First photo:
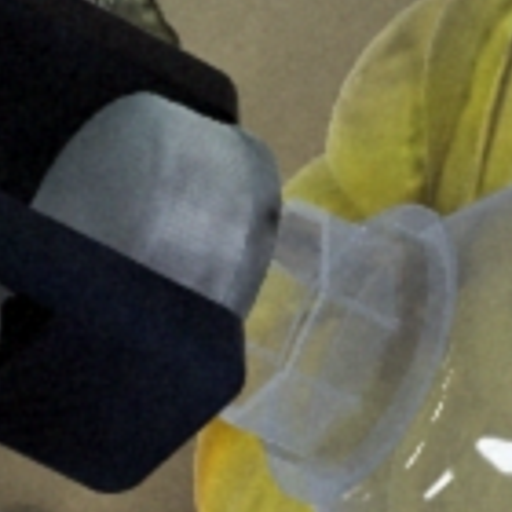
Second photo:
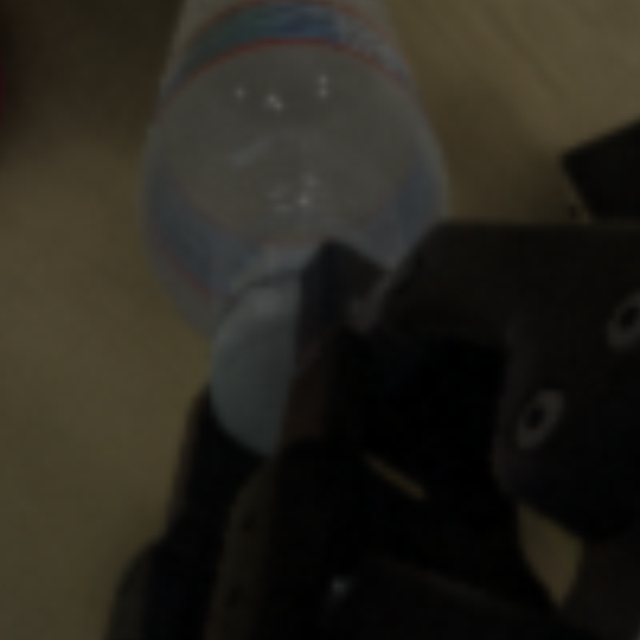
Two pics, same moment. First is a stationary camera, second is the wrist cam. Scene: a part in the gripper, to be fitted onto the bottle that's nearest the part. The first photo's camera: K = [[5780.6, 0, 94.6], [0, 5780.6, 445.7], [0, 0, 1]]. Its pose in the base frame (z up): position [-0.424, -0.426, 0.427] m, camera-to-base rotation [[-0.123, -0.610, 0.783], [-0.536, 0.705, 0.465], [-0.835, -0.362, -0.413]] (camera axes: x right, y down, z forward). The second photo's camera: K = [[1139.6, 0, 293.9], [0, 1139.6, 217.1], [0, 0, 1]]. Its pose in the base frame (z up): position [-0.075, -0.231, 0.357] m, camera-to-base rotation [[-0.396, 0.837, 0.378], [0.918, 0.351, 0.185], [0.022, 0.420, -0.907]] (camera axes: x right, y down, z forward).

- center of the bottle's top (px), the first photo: (262, 309)
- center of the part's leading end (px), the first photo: (191, 274)
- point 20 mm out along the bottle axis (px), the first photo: (86, 229)
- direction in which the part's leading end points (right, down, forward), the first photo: [0.82, 0.37, 0.44]
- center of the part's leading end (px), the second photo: (299, 350)
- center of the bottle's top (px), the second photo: (298, 321)
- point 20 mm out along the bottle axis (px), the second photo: (302, 388)
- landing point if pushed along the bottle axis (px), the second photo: (298, 325)
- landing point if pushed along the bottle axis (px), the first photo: (260, 306)

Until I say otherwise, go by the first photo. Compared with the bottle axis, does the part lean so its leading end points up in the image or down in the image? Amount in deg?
down, 1°

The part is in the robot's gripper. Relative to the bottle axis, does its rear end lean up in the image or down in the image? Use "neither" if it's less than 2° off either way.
neither

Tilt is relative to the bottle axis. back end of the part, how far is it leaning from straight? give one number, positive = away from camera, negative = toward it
-2°

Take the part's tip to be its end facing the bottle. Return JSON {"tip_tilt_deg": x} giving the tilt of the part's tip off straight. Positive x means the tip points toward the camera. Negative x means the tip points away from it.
{"tip_tilt_deg": -2}

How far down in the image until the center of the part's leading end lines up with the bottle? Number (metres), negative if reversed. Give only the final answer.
0.000

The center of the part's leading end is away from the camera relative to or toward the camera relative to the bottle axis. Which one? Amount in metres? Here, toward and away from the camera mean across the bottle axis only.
away, 0.001 m

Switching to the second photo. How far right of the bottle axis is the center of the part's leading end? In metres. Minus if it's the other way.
0.000

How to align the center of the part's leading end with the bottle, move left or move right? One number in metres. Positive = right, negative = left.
0.000
